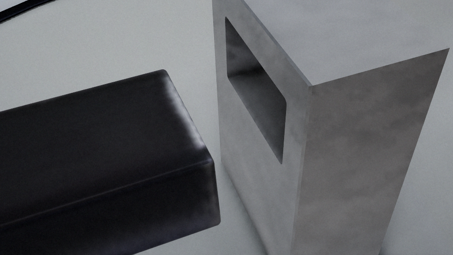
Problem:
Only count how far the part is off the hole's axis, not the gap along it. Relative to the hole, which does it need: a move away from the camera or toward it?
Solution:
away
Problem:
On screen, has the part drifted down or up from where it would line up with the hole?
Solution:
Down
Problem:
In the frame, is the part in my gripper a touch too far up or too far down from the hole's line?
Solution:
down
